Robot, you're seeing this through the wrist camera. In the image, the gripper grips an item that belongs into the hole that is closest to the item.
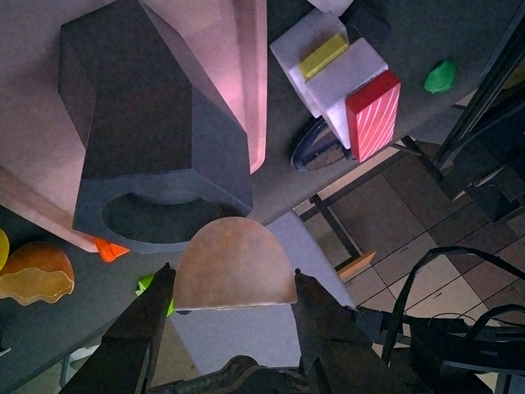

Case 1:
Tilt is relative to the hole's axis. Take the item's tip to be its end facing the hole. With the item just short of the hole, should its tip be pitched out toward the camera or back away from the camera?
Back away from the camera
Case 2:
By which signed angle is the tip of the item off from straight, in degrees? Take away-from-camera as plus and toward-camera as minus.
-15°
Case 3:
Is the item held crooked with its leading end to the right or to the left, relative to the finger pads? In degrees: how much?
left, 5°
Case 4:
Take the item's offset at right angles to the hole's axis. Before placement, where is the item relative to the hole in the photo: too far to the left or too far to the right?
It's too far to the right.
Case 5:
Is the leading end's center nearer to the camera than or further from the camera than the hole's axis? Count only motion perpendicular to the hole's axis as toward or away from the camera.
nearer
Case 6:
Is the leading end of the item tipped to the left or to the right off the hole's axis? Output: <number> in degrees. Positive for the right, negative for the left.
-1
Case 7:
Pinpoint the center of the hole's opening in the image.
[162, 220]
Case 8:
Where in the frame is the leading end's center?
[231, 218]
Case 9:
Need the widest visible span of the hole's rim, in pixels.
117 px
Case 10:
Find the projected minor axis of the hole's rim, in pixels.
54 px
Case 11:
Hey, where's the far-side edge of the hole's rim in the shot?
[166, 243]
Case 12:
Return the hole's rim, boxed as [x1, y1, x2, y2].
[102, 189, 218, 243]
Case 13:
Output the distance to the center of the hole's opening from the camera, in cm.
13.9 cm
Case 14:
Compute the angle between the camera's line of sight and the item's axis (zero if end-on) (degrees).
77°
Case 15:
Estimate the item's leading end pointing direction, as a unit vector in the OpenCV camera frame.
[-0.06, -0.96, 0.28]
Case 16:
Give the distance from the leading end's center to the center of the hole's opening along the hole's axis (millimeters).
3 mm
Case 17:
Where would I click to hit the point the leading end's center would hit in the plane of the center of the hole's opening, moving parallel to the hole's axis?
[231, 209]
